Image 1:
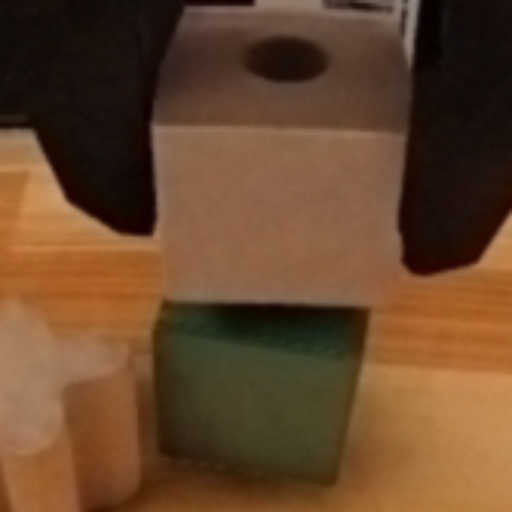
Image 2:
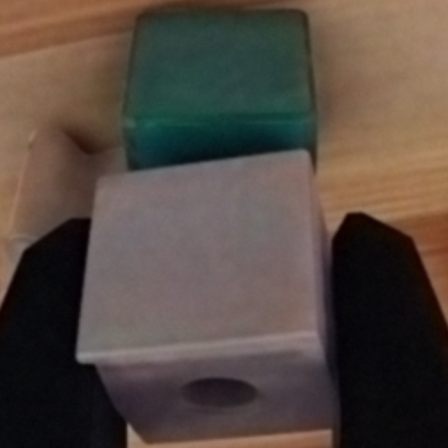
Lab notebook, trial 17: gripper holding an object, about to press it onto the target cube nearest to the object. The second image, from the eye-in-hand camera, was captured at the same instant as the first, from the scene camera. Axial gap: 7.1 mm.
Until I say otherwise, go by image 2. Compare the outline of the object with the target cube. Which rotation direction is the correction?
Clockwise
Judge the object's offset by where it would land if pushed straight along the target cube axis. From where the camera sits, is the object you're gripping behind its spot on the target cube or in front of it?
In front
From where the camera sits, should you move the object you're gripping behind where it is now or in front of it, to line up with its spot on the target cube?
Behind
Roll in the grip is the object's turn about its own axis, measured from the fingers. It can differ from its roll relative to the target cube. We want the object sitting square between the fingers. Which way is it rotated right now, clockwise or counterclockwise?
Right now it's rotated counterclockwise, by 9°.
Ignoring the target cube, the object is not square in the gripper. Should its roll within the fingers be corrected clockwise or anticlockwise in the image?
Clockwise
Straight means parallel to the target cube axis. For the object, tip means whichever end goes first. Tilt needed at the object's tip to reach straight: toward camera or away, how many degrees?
Away, 6°
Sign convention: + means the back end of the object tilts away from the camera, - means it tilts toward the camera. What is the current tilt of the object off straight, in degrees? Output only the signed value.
+6
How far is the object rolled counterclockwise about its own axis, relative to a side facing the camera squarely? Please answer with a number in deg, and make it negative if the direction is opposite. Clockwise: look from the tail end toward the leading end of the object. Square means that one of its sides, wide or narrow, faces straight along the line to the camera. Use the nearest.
13
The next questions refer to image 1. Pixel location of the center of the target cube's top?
(273, 275)
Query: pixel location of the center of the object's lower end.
(278, 233)
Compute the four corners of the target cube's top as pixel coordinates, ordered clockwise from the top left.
(197, 206), (381, 235), (360, 359), (150, 324)
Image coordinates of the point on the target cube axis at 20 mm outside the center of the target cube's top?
(282, 160)
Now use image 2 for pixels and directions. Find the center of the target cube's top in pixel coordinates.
(222, 190)
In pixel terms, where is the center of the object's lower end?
(222, 220)
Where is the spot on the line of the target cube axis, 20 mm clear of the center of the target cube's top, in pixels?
(221, 293)
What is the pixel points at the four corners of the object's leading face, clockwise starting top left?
(94, 173), (309, 145), (335, 261), (152, 282)
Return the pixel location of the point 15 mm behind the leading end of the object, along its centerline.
(221, 307)
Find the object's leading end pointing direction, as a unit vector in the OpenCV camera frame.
[-0.05, -0.80, 0.60]
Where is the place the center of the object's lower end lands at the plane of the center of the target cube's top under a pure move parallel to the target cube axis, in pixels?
(222, 186)
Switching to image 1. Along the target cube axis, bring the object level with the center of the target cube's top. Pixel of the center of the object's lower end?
(275, 272)
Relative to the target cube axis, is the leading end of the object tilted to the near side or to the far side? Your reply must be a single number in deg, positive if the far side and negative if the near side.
6
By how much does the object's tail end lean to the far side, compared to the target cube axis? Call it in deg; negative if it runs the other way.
-6
